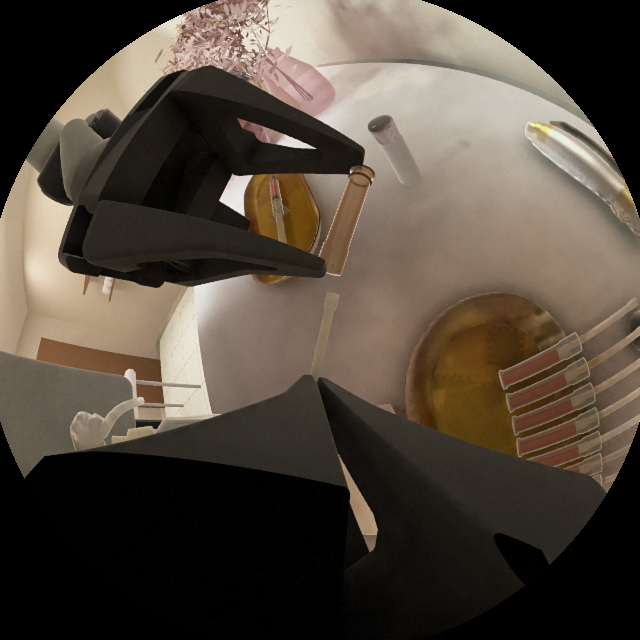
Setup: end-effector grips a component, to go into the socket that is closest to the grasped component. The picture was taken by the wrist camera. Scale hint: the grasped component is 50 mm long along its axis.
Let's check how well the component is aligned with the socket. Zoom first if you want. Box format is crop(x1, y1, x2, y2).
crop(260, 210, 420, 370)
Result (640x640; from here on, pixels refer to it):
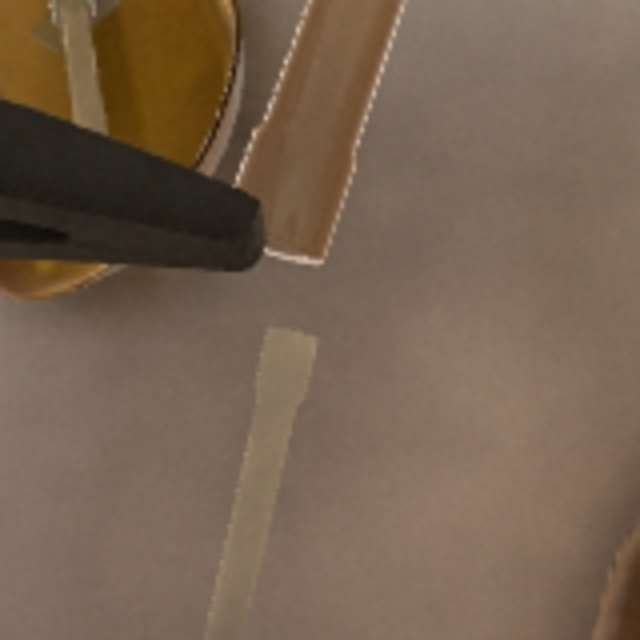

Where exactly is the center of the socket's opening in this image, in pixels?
x=272, y=243

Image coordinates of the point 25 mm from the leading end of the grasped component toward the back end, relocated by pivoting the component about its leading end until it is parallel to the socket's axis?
x=204, y=625

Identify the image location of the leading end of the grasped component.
x=293, y=330

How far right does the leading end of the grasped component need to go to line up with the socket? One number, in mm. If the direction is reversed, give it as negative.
-3.7

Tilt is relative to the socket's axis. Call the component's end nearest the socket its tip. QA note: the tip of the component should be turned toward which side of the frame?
Right

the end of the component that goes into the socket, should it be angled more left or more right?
right

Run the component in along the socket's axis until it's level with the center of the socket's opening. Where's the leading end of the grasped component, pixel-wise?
x=317, y=249

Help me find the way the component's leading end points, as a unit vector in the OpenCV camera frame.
[0.21, -0.97, -0.13]

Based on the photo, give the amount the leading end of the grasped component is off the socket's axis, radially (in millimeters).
5.0 mm
